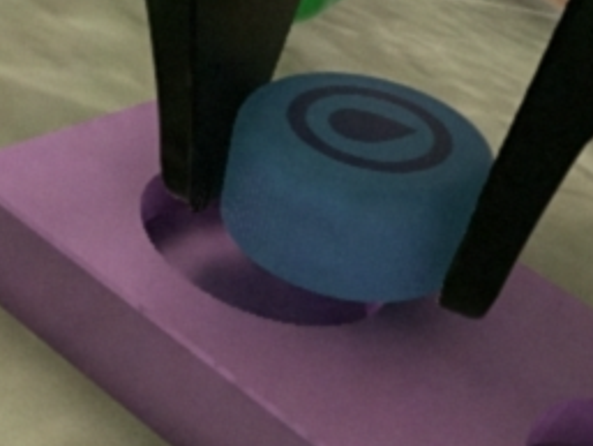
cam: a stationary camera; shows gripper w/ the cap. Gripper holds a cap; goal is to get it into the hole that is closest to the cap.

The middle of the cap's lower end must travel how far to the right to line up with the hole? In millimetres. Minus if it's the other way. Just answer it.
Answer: -8
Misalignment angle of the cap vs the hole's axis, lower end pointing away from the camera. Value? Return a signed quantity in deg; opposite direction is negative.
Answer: 4
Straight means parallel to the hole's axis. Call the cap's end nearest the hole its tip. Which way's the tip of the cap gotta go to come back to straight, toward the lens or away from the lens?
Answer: Toward
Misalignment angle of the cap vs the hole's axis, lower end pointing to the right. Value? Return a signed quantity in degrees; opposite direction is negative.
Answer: 9
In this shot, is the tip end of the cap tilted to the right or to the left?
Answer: It's tilted to the right.
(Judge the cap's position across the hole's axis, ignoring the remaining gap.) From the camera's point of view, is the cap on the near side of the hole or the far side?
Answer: The far side.
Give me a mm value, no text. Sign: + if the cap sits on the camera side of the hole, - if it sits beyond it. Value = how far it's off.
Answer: -4
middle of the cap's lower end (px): [344, 221]
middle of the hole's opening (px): [269, 235]
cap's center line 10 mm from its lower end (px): [362, 155]
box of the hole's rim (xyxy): [140, 159, 392, 326]
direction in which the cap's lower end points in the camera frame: [-0.13, 0.73, 0.67]
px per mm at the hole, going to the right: 7.6
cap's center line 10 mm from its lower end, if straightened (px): [374, 157]
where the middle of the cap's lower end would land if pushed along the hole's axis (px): [332, 245]
